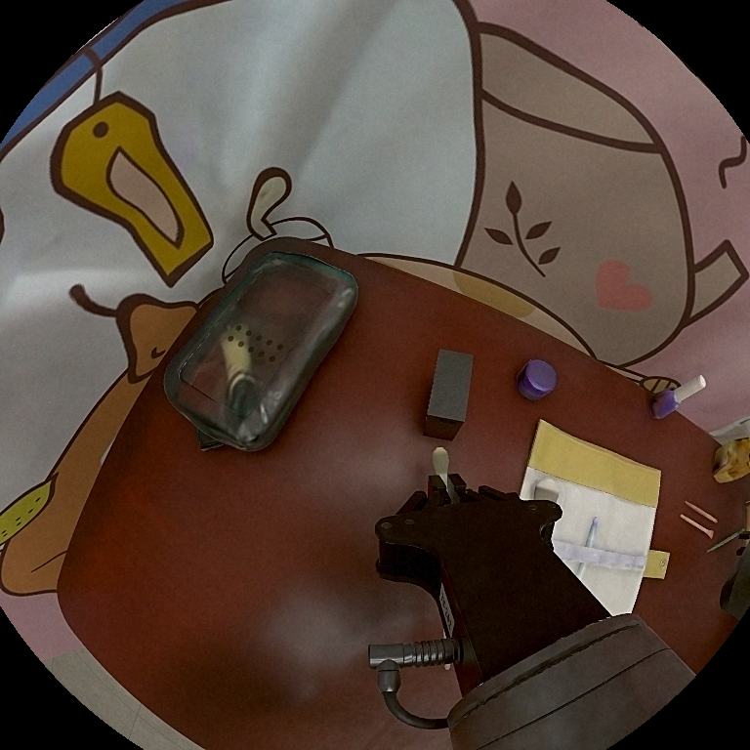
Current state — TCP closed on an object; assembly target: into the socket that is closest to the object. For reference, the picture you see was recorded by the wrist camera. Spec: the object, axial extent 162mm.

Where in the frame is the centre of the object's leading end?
(439, 447)
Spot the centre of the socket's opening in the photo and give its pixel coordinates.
(447, 421)
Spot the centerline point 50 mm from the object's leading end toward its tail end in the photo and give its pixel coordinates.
(444, 522)
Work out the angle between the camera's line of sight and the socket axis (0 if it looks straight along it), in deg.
72°
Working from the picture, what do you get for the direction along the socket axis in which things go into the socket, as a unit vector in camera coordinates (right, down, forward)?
[0.25, -0.88, 0.40]
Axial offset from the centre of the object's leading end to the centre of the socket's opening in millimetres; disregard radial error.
20.3 mm
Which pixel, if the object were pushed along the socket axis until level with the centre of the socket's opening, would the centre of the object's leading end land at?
(444, 419)
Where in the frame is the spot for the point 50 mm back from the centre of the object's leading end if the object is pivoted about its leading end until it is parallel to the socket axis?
(423, 521)
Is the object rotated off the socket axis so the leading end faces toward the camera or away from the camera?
Toward
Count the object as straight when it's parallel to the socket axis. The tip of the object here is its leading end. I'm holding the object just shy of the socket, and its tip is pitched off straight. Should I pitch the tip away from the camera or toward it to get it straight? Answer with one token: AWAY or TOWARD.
AWAY
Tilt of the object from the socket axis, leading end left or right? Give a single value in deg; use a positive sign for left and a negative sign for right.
16
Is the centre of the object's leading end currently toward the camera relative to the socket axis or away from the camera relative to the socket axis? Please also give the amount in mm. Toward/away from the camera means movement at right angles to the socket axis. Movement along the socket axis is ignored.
Hard to tell from this view: probably between 10.0 mm toward and 1.0 mm toward. I'd look again from closer, or from another side.
